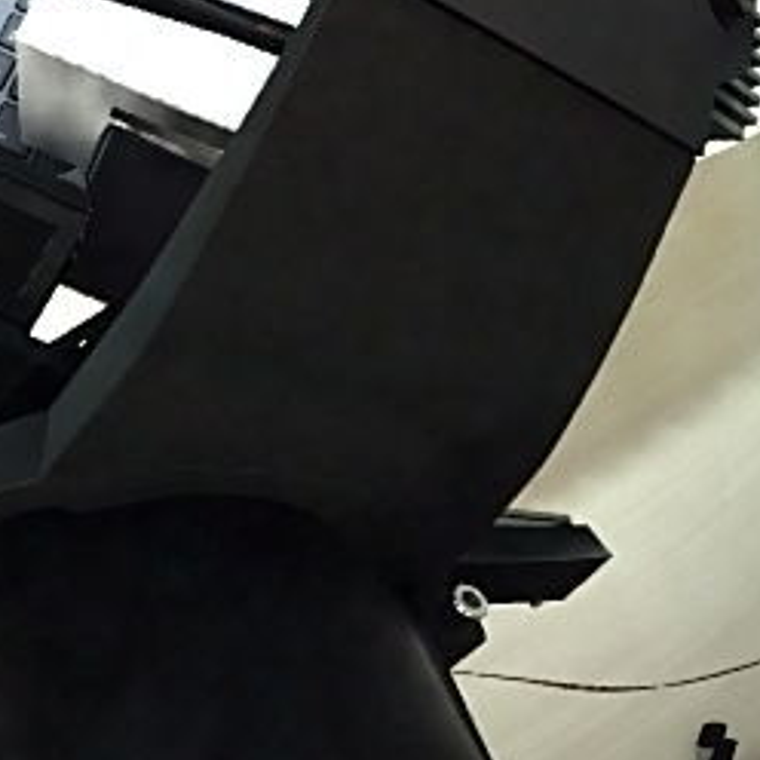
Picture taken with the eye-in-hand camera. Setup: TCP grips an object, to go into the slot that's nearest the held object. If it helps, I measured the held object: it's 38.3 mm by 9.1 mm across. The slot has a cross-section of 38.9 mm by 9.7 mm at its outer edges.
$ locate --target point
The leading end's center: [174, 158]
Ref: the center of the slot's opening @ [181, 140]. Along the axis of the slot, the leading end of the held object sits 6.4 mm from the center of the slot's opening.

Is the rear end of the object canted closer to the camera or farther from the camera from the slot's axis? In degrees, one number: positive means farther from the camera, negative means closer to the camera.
-7

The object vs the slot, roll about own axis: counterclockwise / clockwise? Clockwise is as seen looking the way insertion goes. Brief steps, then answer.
Across its leading end, its midline runs from [105, 125] to [240, 189]
Matched to the slot, that would run from [102, 129] to [244, 186]
So it's rolled about 9° clockwise
Final answer: clockwise
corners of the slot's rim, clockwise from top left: [112, 106], [256, 164], [245, 172], [108, 117]
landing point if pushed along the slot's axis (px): [182, 135]
